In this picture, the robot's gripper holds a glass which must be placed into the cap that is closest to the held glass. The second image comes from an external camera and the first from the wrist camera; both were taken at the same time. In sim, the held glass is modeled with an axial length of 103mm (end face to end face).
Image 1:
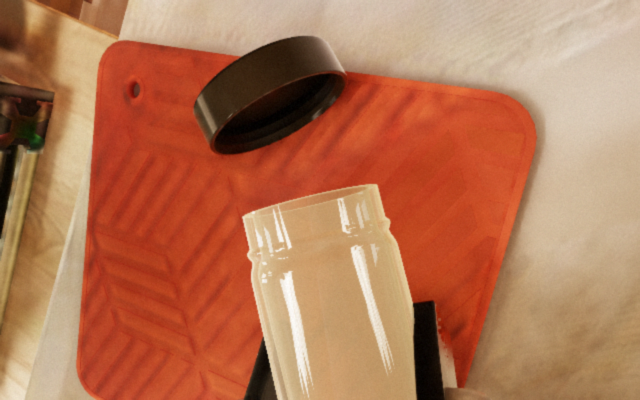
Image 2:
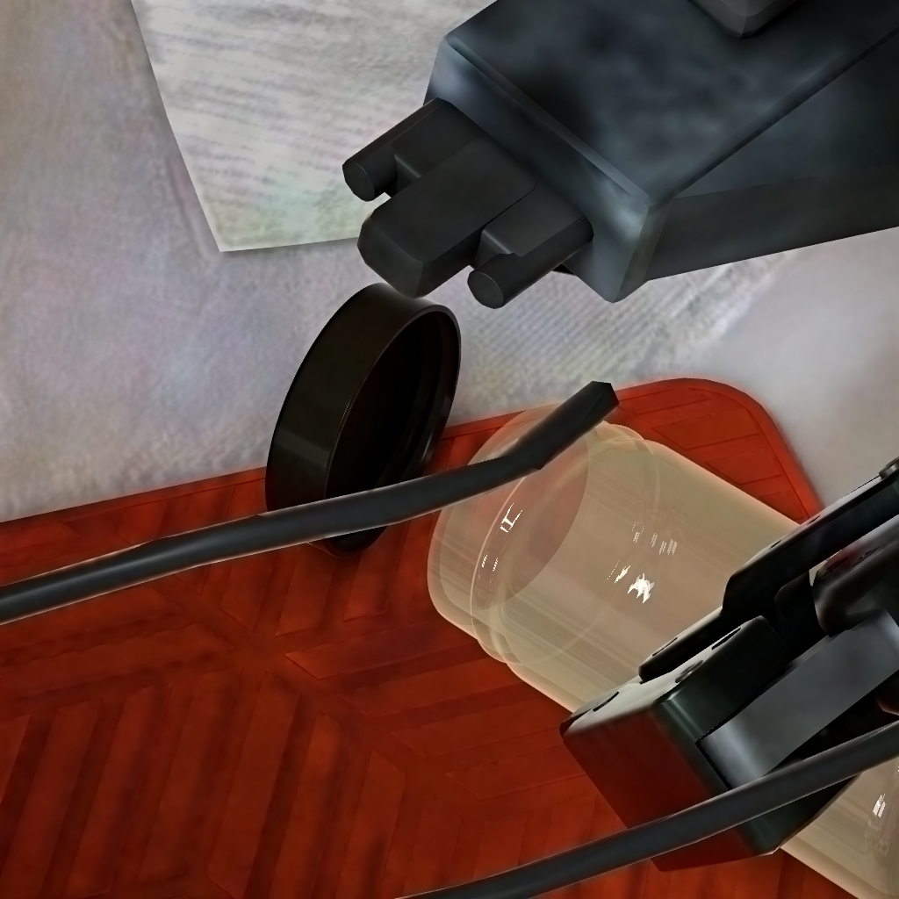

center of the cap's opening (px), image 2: (392, 432)
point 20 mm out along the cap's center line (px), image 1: (310, 171)
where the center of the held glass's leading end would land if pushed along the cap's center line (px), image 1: (270, 126)
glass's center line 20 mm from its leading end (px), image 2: (598, 565)
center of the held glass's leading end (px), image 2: (514, 513)
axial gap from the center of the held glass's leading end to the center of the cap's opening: 28 mm
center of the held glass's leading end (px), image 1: (310, 201)
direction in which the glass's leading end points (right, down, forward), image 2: [-0.72, -0.44, 0.54]
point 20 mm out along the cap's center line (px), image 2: (488, 474)
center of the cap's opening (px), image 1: (281, 117)

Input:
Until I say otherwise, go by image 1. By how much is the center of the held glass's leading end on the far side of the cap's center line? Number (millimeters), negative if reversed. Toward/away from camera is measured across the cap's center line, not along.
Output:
+3

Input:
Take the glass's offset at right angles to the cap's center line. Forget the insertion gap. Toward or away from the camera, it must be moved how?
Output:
Toward the camera

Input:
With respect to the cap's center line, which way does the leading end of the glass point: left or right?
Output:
right

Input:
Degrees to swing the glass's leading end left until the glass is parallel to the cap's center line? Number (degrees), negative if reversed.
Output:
+14.5
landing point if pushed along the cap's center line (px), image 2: (377, 453)
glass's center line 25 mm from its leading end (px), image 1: (328, 276)

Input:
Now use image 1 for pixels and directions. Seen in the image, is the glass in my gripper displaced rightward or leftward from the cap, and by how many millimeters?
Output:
Leftward, 5 mm

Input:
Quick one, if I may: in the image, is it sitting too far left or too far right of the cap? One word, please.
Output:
left
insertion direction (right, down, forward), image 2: [-0.86, -0.38, 0.34]

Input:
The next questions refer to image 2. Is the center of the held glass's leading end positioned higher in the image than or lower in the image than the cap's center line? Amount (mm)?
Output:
5 mm lower
